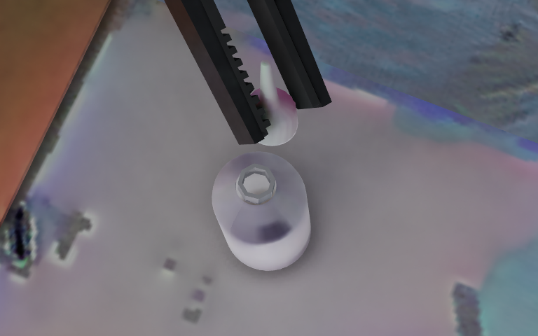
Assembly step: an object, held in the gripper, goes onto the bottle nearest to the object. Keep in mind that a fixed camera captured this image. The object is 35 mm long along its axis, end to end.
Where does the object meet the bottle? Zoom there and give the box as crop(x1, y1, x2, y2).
crop(110, 20, 320, 230)
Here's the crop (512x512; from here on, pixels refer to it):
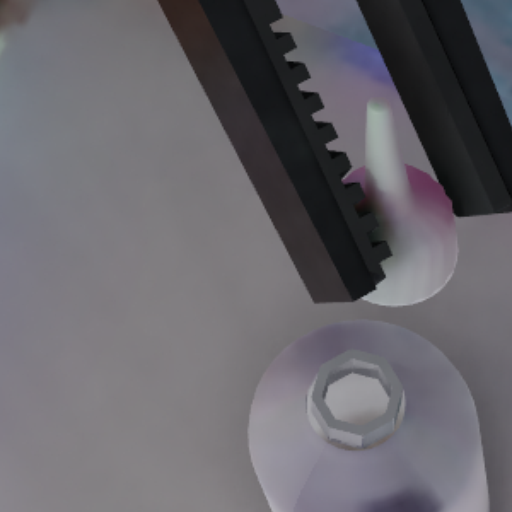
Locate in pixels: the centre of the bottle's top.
[357, 392]
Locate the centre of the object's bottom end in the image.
[394, 255]
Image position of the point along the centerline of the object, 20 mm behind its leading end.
[387, 170]
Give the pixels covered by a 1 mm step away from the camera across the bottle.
6.8
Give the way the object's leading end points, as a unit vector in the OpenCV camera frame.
[0.04, 0.49, 0.87]
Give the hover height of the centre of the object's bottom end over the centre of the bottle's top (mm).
34.4
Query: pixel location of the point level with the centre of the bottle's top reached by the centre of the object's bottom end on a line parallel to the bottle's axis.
[388, 341]
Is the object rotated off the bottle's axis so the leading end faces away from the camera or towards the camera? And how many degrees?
11 deg towards
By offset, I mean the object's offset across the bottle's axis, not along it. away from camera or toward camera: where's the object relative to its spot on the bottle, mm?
away from camera, 7.7 mm
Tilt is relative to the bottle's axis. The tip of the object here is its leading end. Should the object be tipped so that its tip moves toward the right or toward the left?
Its tip should move toward the left.
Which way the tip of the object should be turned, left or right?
It should be turned to the left.
